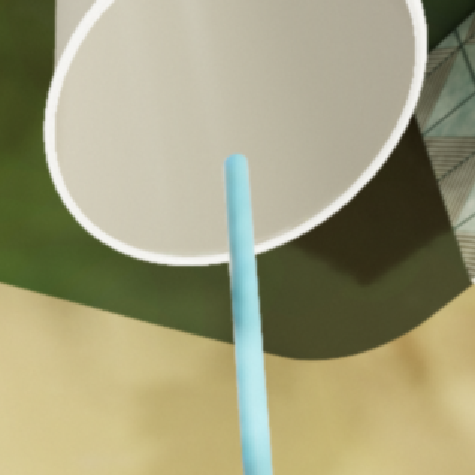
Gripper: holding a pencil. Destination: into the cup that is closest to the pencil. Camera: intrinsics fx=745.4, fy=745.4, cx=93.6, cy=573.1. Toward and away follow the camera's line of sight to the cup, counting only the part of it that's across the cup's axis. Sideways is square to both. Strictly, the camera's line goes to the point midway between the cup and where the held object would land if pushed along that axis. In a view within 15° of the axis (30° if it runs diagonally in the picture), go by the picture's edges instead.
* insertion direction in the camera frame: [-0.10, -0.93, 0.35]
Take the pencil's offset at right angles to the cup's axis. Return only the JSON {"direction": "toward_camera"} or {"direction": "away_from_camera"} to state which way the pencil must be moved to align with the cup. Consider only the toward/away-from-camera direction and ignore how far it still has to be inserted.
{"direction": "toward_camera"}
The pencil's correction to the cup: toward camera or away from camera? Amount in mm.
Toward camera, 5.5 mm.
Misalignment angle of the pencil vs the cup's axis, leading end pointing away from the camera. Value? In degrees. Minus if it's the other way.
-2
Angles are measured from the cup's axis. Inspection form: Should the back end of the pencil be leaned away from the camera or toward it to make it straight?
The back end should be leaned 2° toward the camera.
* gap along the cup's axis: 4.9 mm
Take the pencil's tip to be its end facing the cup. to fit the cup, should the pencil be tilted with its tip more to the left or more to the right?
left
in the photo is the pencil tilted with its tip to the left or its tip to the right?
right
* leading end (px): (234, 161)
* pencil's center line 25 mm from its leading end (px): (240, 239)
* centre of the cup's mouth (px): (230, 130)
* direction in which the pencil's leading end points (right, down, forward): [-0.01, -0.96, 0.28]
